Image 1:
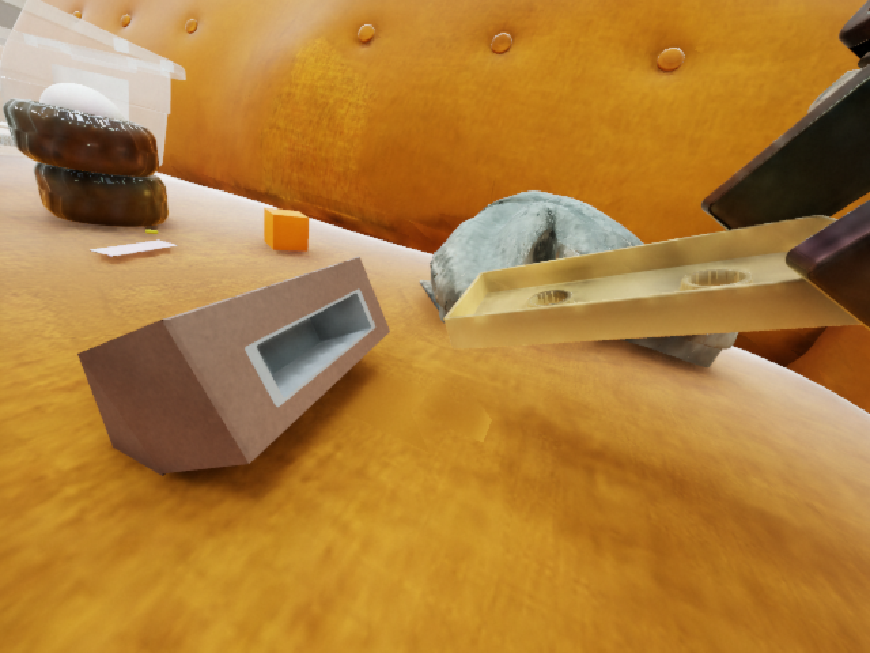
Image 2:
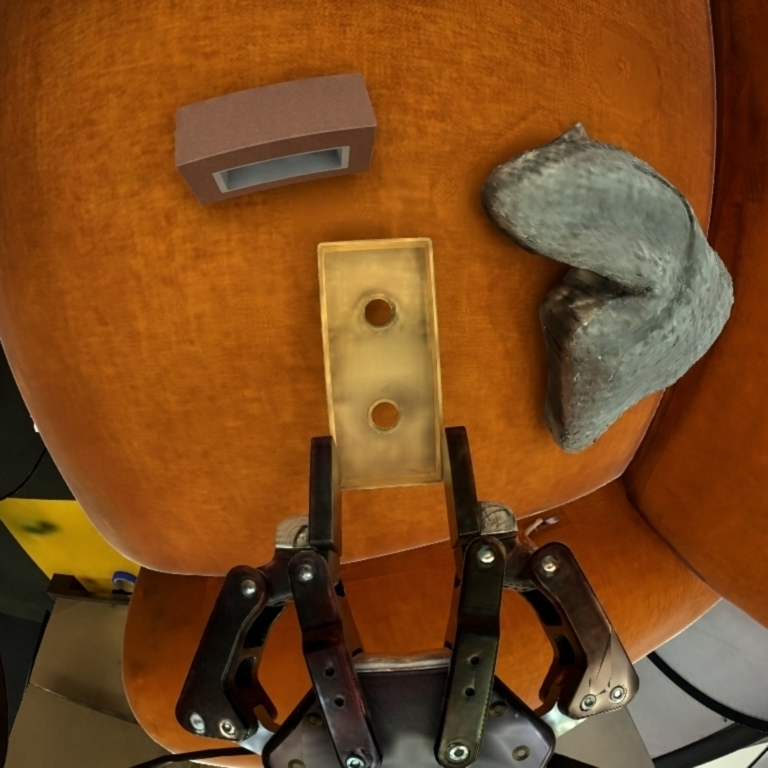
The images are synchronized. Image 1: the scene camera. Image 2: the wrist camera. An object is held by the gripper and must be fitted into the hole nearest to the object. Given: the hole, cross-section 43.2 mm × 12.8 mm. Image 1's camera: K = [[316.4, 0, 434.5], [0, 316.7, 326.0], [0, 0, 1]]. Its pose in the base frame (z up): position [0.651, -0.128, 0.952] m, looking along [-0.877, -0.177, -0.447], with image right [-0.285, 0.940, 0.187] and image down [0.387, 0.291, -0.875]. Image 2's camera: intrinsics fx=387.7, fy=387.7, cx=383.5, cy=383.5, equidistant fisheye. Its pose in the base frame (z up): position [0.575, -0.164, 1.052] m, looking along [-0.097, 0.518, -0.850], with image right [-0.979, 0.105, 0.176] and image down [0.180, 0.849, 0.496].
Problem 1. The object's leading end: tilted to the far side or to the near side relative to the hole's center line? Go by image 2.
near side
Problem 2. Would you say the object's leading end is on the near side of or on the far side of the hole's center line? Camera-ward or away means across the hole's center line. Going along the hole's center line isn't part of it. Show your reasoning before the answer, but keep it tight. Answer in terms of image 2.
Image 2: leading end at x=374, y=242, hole at x=282, y=168
Image 1: leading end at x=467, y=305, hole at x=327, y=334
Let g be the gap along the axis, d the offset away from image 2's camera, and s the offset to the right in image 2
s ≈ 26.7 mm
In image 2 it looks 31.5 mm out along the axis: 0.82 g + 0.57 d - 0.06 s = 31.5
In image 1 it looks 3.3 mm across the axis (down is positive): 0.96 d - 0.29 s = 3.3
Solving: g = 32.4 mm, d = 11.5 mm
=> far side
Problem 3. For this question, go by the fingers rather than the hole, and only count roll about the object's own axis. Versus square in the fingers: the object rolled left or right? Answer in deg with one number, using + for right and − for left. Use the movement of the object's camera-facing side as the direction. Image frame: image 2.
3
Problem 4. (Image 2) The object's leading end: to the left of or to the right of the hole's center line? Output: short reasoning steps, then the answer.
Leading end at x=374, y=242, hole at x=282, y=168
Gap along the axis ≈ 32.6 mm
Pushed straight in, it lands at x=356, y=169
Its miss has a component of 72.7 px right
Scale that way ≈ 2.72 px/mm
Offset = 72.7 / 2.72 = 26.7 mm
=> right
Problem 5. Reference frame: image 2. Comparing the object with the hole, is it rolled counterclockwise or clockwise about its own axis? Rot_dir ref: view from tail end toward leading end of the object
counterclockwise
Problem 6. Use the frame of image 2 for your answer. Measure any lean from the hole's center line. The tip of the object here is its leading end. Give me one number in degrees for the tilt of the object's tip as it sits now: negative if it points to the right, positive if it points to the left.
-9°
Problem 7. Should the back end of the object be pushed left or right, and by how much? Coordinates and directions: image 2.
Right, 9°
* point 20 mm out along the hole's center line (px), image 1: x=390, y=316
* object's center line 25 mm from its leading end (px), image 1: x=548, y=295
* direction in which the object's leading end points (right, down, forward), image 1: [-0.89, 0.09, 0.45]
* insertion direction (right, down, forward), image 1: [-0.90, 0.23, 0.36]
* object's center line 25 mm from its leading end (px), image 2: x=378, y=311
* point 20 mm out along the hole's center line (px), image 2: x=289, y=214
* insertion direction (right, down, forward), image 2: [-0.22, -0.98, 0.01]
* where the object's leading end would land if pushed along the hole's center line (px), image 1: x=382, y=328
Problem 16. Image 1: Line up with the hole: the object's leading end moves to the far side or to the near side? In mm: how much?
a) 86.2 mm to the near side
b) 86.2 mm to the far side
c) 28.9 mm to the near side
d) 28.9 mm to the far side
c
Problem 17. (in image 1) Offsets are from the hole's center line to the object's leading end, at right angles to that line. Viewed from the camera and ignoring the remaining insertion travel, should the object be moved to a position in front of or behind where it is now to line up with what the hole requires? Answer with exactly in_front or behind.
in_front
